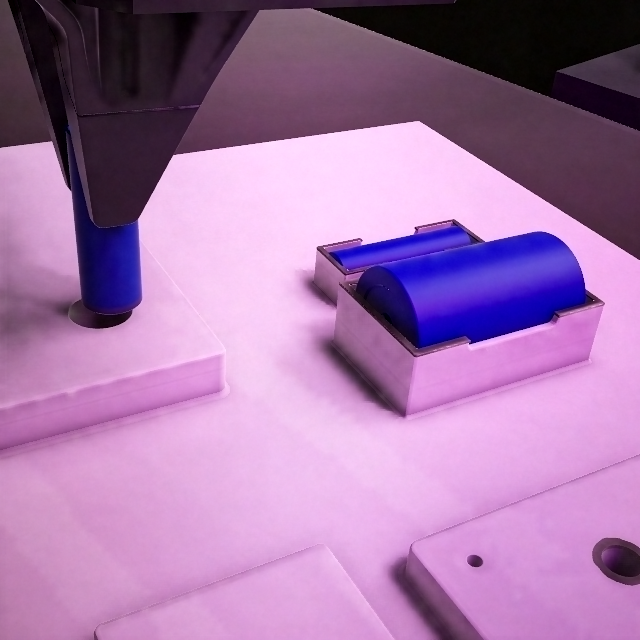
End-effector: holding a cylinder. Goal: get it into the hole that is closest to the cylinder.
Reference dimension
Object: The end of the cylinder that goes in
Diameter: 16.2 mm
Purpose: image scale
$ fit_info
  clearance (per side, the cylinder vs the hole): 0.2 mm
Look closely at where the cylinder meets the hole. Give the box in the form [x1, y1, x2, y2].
[60, 180, 220, 340]
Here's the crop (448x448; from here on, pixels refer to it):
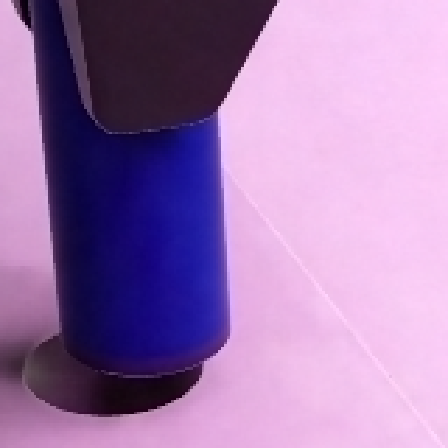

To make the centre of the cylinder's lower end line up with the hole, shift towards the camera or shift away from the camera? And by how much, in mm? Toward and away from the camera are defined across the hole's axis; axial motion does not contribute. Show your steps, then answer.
Leading end at [146, 334], hole at [113, 366]
Gap along the axis ≈ 4.0 mm
Pushed straight in, it lands at [148, 369]
Its miss has a component of 5.1 px towards the camera
Scale that way ≈ 5.56 px/mm
Offset = 5.1 / 5.56 = 0.9 mm
So: away, 0.9 mm

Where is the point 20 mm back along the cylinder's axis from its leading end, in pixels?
[134, 150]

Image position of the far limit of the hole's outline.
[111, 320]

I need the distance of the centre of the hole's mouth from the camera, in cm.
25.8 cm

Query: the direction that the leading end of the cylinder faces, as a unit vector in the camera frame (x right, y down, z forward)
[-0.07, 0.83, 0.55]

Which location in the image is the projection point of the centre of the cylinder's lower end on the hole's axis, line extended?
[111, 331]

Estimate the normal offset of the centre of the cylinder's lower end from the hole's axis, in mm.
3.4 mm
